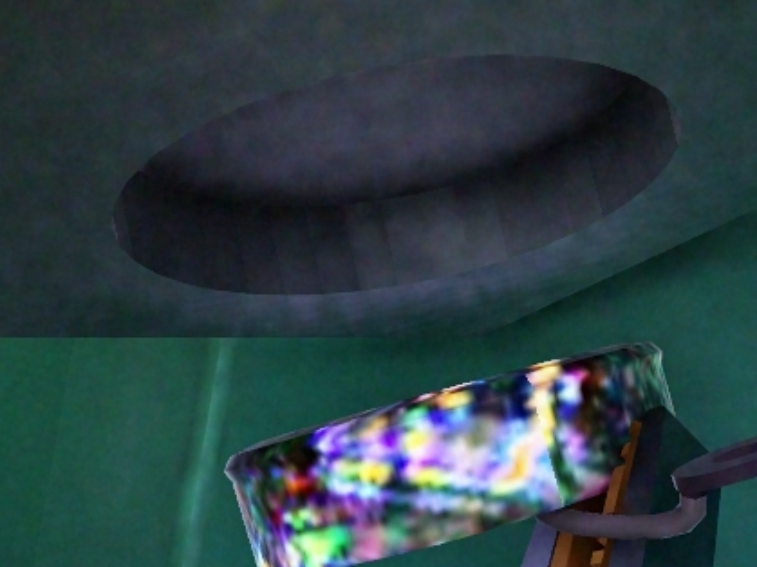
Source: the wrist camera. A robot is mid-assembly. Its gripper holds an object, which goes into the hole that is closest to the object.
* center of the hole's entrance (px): (411, 202)
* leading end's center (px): (443, 392)
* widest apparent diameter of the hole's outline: 574 px
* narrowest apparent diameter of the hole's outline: 217 px
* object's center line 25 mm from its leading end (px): (483, 534)
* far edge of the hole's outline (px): (427, 280)
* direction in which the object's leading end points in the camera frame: [-0.26, -0.96, -0.06]
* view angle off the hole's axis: 69.2°
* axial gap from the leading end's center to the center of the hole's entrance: 21 mm
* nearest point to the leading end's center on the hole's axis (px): (444, 349)
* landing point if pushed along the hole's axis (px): (417, 274)
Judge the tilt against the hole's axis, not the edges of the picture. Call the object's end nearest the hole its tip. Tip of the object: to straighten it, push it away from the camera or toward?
Away
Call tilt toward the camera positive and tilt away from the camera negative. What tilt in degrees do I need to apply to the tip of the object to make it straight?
-9.2°
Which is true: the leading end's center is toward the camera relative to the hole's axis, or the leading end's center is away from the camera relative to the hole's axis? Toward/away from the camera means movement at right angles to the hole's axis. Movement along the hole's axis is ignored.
away
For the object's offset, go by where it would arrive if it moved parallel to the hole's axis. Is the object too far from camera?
Yes
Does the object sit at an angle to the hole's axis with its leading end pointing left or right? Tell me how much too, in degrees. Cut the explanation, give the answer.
left, 3.0°
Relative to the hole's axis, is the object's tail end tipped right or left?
right
